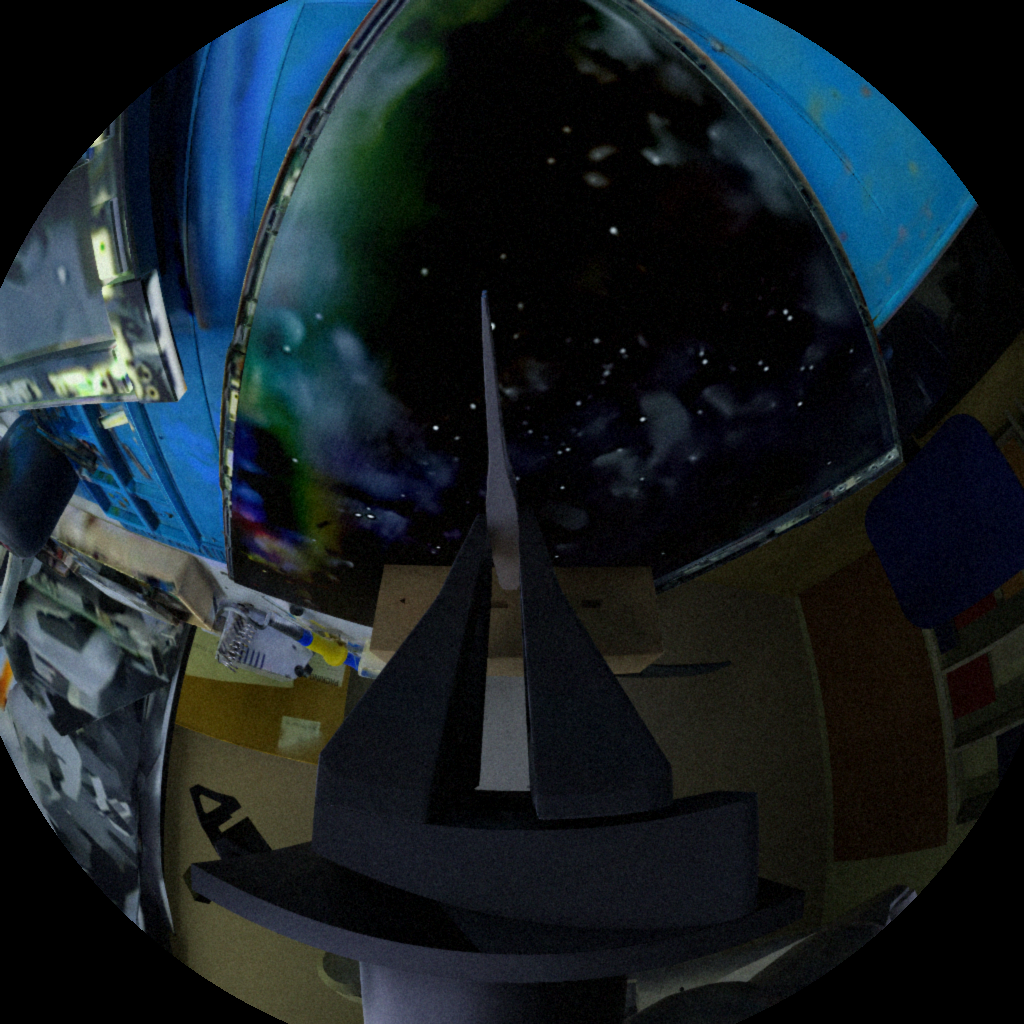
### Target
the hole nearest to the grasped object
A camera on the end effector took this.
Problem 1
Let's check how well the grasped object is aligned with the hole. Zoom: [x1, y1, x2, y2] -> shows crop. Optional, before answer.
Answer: [470, 520, 570, 620]
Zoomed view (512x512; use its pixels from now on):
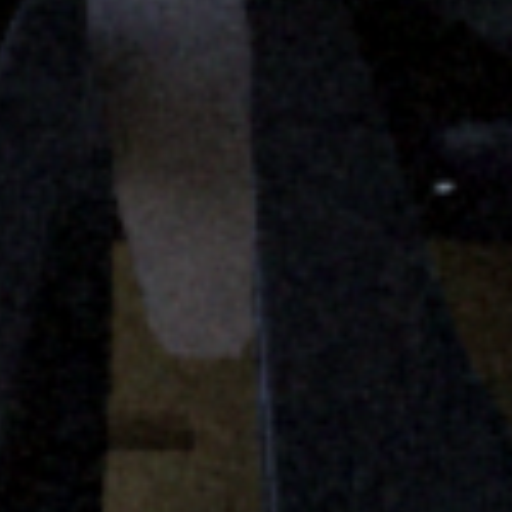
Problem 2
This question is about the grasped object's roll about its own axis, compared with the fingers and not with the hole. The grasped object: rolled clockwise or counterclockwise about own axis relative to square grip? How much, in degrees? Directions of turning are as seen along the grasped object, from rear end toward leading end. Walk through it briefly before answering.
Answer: Across its leading end, its midline runs from (166, 342) to (244, 342)
Square in the fingers, that would run from (166, 342) to (244, 342)
So it's rolled about 0°
So: 0°
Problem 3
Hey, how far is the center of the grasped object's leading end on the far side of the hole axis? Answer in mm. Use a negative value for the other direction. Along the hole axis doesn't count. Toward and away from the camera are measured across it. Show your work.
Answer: Leading end at (205, 342), hole at (135, 430)
Gap along the axis ≈ 10.5 mm
Pushed straight in, it lands at (207, 393)
Its miss has a component of 30.1 px to the far side
Scale that way ≈ 11.04 px/mm
Offset = 30.1 / 11.04 = 2.7 mm
So: 2.7
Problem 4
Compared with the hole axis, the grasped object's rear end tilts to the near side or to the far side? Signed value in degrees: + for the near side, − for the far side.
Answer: 6
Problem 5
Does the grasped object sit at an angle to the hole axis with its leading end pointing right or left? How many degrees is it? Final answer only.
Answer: right, 1°
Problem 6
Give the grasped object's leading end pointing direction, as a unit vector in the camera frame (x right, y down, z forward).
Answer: [0.03, 0.49, 0.87]
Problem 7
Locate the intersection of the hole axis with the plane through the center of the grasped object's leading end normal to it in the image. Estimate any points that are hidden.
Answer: (128, 381)
